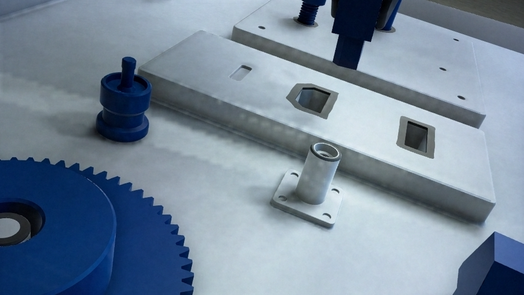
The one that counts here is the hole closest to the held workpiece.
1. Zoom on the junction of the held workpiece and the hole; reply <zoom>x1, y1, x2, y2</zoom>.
<zoom>230, 0, 410, 180</zoom>
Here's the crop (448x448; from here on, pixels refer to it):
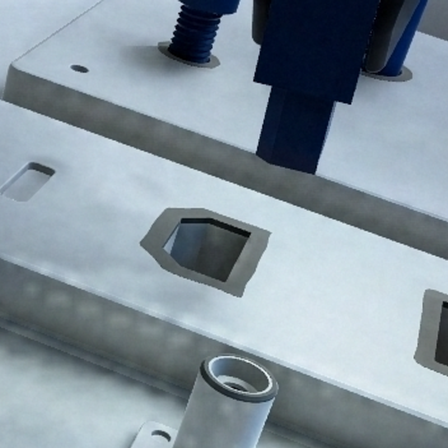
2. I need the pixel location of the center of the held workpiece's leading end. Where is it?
(292, 146)
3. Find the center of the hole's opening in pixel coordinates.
(206, 245)
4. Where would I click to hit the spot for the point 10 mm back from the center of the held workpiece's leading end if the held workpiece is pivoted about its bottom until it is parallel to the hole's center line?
(317, 74)
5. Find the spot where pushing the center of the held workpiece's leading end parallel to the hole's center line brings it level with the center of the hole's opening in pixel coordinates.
(251, 259)
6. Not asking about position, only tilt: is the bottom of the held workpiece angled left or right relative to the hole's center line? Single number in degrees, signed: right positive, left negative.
5
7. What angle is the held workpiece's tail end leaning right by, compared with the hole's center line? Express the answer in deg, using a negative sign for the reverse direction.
-5
